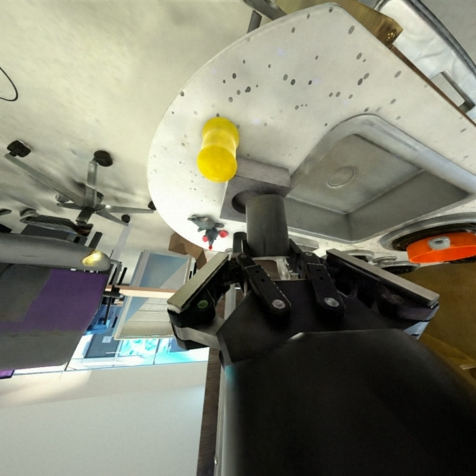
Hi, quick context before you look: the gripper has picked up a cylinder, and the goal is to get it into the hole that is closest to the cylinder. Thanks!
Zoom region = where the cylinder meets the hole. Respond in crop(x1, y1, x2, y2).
crop(220, 150, 340, 270)
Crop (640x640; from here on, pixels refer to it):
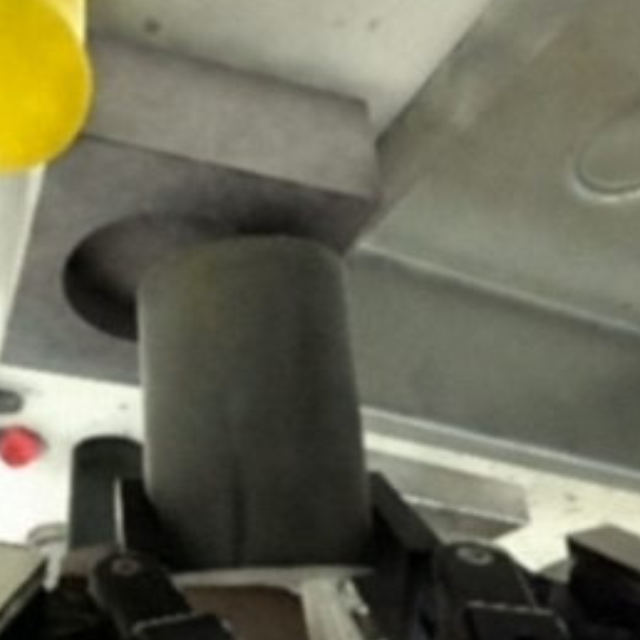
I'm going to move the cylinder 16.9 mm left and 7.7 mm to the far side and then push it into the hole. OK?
Not yet. Tilt the cylinder's rear end 15° to the near side, pivoting on its leading end. Then make that move, and push it straight in.
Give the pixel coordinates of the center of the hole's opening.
(162, 285)
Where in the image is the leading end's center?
(239, 285)
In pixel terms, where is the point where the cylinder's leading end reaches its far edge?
(235, 324)
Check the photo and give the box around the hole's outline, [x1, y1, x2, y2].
[62, 211, 264, 344]
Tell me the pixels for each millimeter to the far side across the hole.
2.9
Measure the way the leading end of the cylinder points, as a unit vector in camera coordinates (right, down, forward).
[-0.03, -0.98, 0.21]
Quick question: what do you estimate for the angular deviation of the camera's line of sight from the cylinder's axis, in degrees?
65°
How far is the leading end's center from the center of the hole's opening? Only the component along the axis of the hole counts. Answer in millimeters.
7.7 mm
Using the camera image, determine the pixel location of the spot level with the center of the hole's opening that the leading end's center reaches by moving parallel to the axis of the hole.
(237, 257)
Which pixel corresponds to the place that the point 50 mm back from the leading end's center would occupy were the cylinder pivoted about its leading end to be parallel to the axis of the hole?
(251, 499)
